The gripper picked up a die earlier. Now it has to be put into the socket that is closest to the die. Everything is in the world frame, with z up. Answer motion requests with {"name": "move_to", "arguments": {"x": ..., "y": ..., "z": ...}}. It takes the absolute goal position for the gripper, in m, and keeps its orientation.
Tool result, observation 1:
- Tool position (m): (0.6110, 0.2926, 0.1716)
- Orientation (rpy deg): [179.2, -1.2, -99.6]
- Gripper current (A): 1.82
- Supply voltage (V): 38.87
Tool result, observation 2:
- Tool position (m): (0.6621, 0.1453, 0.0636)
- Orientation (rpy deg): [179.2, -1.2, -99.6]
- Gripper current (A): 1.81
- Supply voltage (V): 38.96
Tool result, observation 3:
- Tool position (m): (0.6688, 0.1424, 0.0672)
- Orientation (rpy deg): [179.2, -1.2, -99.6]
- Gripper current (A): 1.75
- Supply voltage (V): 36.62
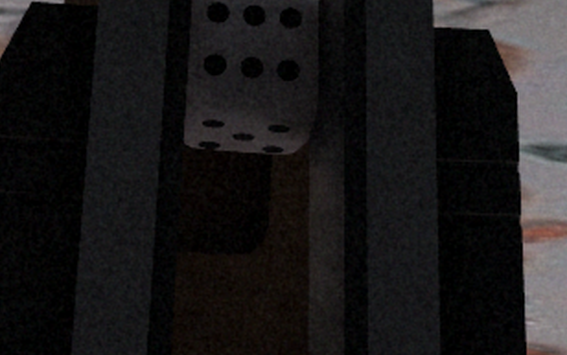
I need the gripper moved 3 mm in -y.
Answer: {"name": "move_to", "arguments": {"x": 0.6688, "y": 0.1394, "z": 0.0672}}
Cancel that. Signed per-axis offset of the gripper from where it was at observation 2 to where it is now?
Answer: (0.0067, -0.0029, 0.0036)
